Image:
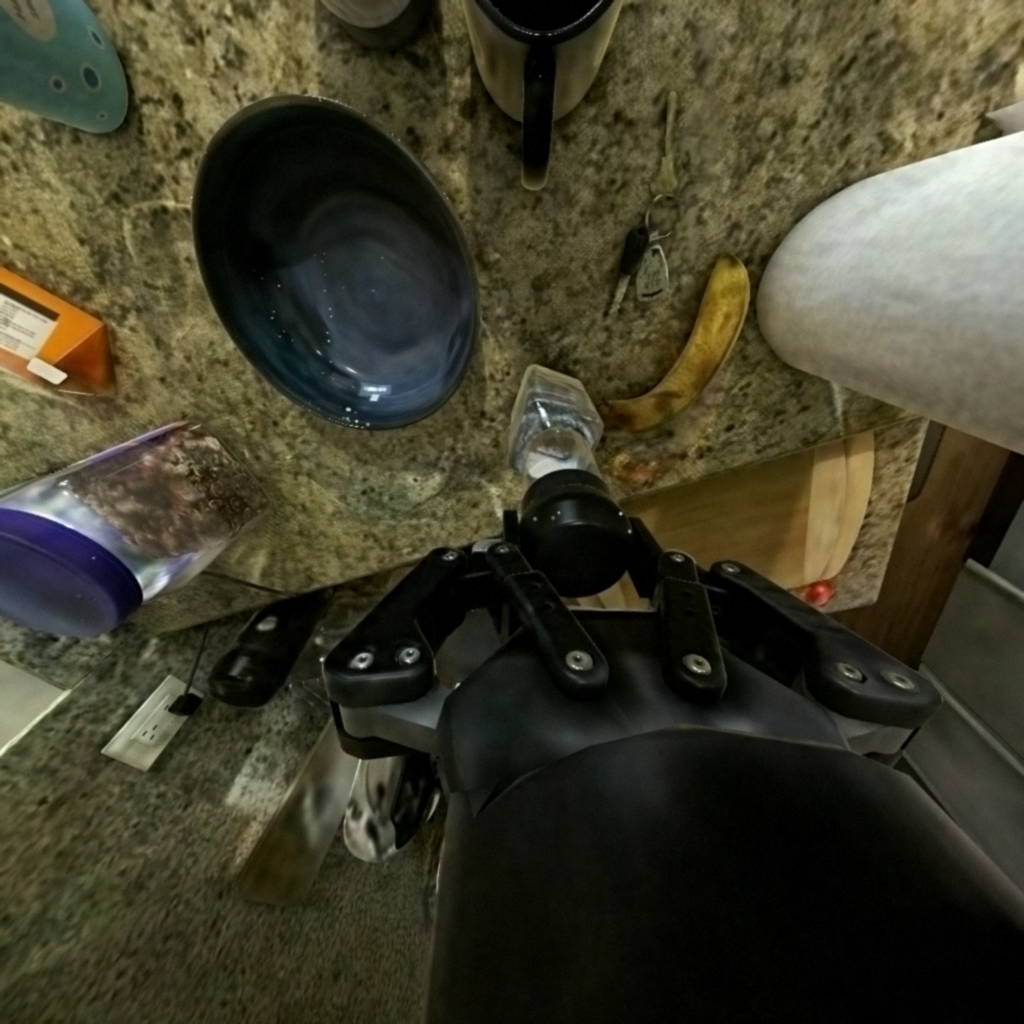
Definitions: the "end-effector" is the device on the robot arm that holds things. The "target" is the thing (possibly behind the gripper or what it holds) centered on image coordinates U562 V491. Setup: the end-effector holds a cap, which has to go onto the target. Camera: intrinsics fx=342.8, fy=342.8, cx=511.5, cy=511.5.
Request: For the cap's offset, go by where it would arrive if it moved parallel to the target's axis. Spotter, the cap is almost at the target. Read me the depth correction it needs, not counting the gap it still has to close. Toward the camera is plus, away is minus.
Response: +3 mm
